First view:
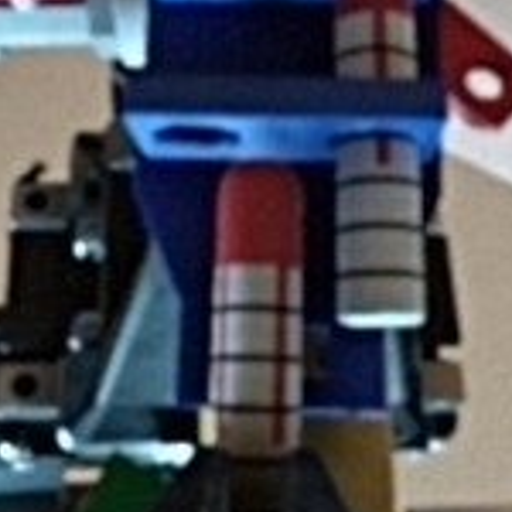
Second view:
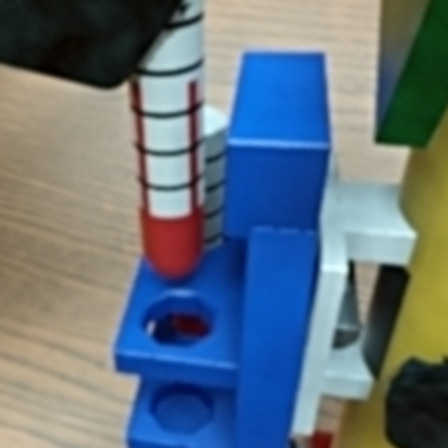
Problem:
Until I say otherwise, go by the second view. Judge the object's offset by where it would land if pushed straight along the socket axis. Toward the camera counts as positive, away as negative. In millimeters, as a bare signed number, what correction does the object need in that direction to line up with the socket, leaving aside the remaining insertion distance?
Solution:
7.7

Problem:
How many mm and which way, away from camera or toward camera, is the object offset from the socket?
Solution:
7.7 mm away from the camera.

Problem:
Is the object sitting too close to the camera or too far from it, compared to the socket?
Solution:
Too far
